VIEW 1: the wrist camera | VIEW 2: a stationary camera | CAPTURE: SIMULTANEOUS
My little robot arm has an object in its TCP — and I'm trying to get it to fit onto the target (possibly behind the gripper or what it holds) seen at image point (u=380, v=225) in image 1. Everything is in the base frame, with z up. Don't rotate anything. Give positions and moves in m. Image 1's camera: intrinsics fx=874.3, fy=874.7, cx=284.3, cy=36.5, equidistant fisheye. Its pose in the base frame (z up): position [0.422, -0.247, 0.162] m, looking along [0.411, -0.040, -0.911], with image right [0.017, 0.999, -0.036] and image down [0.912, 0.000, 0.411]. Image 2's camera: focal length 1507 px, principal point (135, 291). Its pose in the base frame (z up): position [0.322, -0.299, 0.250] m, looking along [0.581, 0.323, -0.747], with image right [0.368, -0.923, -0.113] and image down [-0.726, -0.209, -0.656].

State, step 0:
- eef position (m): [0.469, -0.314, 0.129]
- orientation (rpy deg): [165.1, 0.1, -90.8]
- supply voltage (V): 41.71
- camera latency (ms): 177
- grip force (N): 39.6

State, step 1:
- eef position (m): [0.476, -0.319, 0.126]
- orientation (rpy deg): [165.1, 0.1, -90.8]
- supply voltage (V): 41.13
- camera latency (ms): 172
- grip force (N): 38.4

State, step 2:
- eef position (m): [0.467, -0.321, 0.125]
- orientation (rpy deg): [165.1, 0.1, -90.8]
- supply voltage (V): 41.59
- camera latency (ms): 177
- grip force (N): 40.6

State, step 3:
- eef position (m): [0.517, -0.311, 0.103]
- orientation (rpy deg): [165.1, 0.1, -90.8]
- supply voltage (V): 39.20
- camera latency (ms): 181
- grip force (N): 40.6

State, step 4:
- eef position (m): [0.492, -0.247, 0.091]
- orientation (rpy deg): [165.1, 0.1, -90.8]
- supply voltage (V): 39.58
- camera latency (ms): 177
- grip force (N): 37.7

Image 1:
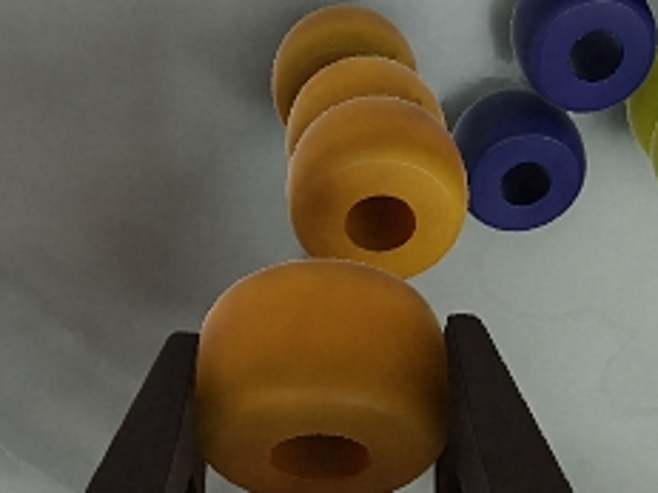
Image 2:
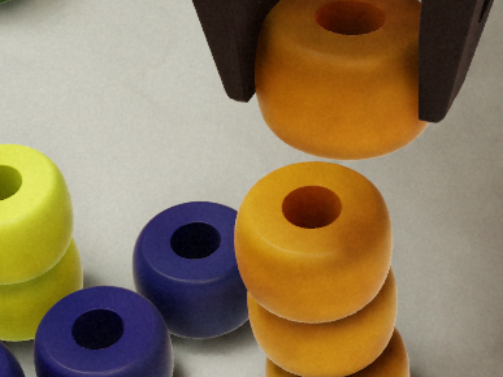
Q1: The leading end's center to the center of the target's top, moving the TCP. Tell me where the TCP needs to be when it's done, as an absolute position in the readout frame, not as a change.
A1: [0.500, -0.238, 0.061]

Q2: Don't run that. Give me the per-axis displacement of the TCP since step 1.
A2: [0.016, 0.072, -0.035]

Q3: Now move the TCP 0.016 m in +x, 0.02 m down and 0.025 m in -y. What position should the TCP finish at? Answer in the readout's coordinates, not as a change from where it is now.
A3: [0.508, -0.272, 0.071]
